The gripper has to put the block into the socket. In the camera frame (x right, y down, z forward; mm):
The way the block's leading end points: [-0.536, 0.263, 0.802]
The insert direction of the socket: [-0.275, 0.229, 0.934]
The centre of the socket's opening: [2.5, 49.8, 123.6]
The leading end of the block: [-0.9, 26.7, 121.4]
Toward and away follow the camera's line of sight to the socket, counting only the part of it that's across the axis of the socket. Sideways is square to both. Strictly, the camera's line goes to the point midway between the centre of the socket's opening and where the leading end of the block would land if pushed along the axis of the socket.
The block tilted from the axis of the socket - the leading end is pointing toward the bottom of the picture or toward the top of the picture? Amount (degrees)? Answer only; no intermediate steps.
Down, 7°

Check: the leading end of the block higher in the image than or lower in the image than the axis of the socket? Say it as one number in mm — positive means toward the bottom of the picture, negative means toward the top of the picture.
-20.2

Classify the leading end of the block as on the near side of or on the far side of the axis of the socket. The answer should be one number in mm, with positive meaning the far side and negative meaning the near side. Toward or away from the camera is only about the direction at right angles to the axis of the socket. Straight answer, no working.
-9.9

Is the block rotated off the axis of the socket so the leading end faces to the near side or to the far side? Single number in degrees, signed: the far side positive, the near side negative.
-15
